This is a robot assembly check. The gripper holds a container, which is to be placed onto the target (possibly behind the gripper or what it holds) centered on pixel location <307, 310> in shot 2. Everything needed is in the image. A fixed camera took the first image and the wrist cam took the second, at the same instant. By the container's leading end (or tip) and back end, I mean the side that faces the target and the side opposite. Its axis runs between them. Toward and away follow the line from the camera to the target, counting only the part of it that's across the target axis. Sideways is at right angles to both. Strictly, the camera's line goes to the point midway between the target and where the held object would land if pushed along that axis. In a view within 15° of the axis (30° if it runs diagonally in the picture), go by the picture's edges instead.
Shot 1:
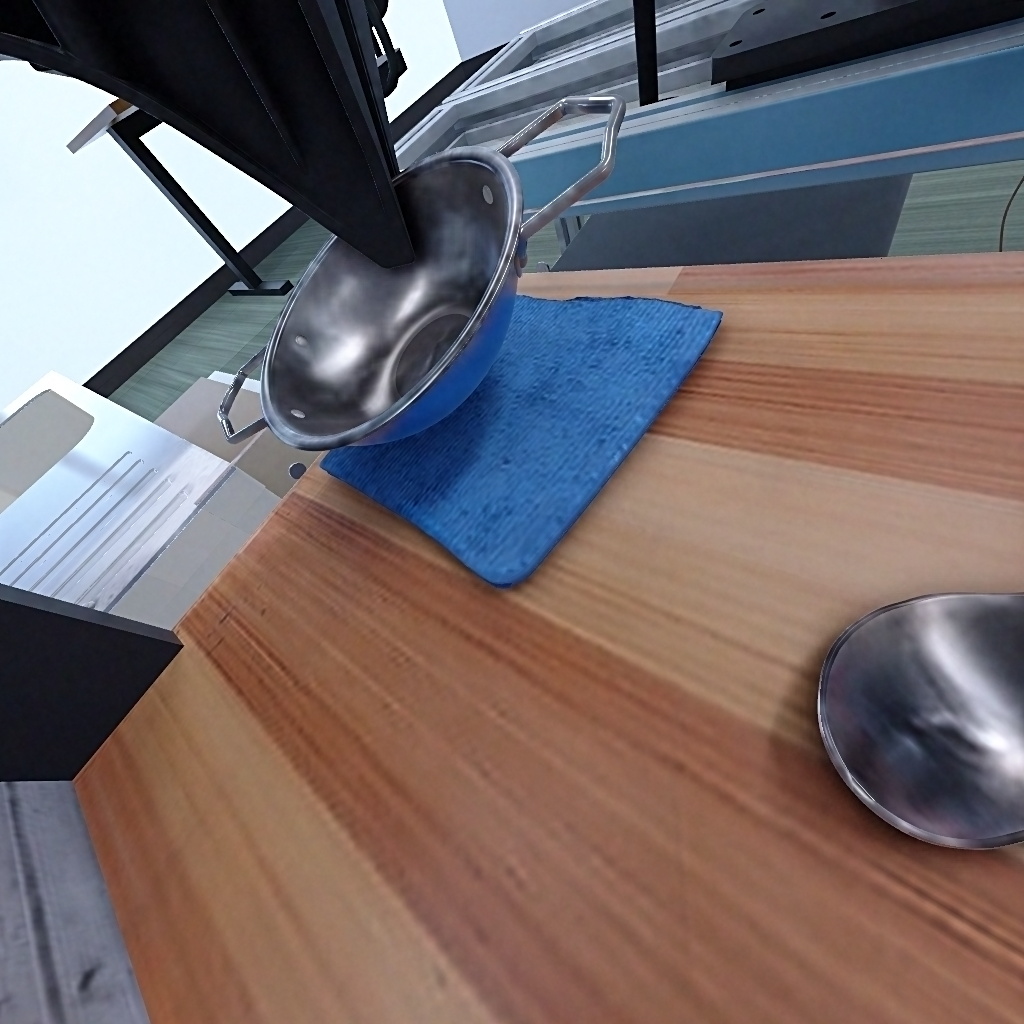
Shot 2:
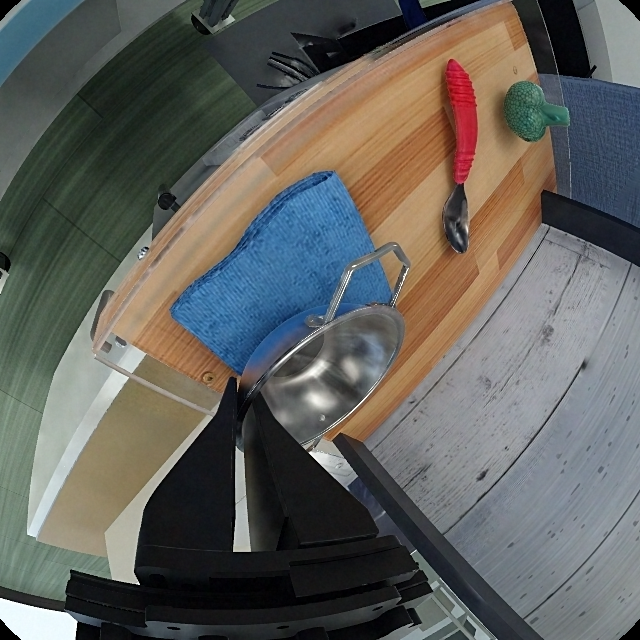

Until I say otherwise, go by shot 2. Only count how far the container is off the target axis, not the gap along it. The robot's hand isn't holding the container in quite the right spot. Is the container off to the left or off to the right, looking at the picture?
It's off to the left.
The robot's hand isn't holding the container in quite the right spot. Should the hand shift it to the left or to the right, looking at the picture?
It should shift it to the right.
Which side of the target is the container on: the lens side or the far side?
the far side
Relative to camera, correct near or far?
Near
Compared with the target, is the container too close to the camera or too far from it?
Too far
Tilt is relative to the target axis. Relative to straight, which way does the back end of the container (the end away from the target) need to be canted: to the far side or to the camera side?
Camera side
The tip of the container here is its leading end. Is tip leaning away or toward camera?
toward
